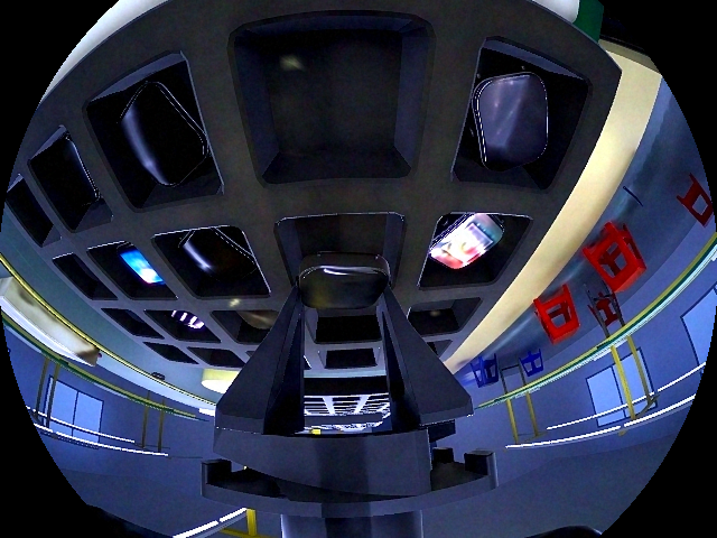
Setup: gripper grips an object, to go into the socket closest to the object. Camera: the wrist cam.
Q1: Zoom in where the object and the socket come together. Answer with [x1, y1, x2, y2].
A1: [230, 120, 460, 350]
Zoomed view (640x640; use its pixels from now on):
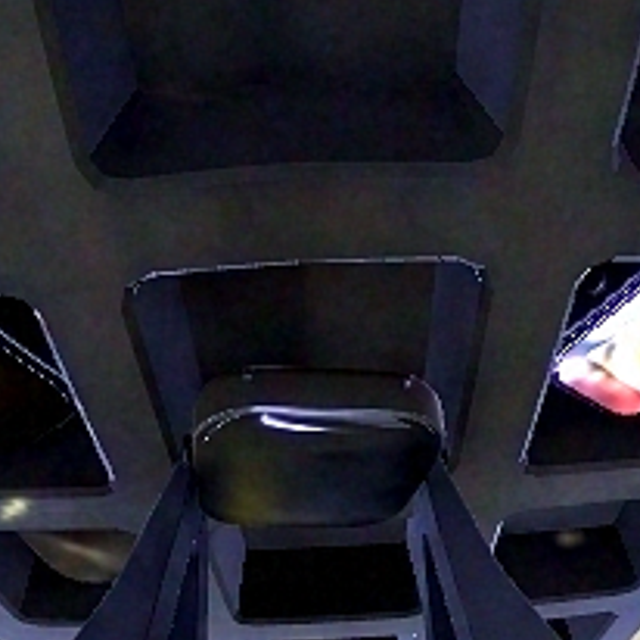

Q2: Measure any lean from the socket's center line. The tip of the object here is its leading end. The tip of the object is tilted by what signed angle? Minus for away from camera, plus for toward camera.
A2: +10°

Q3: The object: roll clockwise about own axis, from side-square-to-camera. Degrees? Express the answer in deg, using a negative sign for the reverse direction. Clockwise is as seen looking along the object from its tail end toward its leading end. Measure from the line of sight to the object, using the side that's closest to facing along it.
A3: 8

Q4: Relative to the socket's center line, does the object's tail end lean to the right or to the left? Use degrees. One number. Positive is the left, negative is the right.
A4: 0

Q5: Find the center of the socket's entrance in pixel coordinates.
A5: (312, 397)

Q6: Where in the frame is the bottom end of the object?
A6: (308, 425)

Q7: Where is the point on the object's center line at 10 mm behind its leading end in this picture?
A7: (310, 475)

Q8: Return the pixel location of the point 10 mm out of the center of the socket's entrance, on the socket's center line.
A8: (314, 440)

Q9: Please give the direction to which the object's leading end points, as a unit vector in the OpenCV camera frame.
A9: [-0.06, -0.88, 0.47]

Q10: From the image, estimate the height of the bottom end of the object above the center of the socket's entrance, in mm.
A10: 6.6 mm

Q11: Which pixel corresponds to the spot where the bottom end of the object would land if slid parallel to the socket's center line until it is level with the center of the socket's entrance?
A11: (307, 397)
